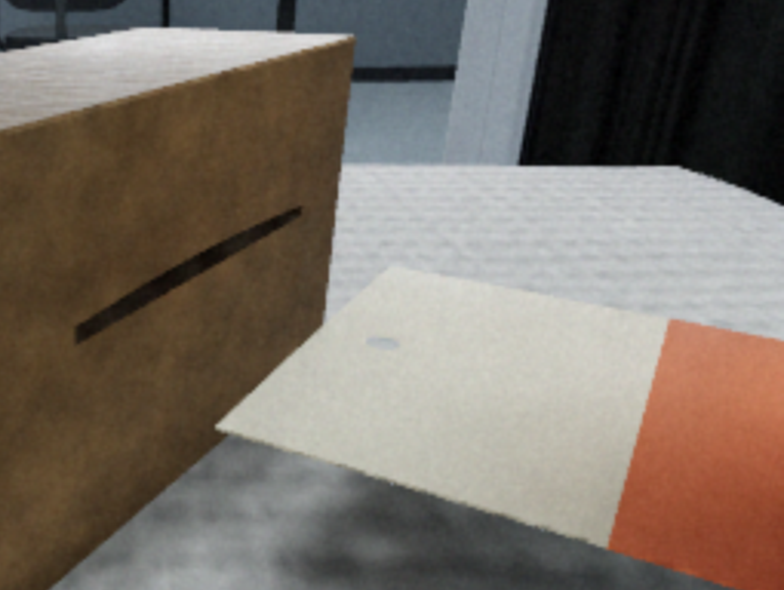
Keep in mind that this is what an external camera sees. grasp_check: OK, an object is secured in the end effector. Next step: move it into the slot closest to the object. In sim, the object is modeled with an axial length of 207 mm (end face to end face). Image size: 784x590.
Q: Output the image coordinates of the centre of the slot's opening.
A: [208, 258]
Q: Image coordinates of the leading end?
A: [319, 331]
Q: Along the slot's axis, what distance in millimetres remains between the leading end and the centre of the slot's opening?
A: 17 mm
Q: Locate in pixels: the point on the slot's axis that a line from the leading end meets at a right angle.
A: [324, 280]
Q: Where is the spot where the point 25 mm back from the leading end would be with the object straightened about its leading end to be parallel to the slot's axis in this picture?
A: [514, 375]
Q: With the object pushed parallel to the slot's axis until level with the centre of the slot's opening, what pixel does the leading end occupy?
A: [207, 306]
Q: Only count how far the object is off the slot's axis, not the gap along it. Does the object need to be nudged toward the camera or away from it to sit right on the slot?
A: Toward it
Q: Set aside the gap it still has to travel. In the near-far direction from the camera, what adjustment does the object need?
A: Move it nearer the camera.
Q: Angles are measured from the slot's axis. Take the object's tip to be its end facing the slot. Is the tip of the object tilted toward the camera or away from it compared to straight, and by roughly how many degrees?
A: Toward the camera, 2°
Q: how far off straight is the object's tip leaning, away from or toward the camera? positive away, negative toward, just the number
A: -2°
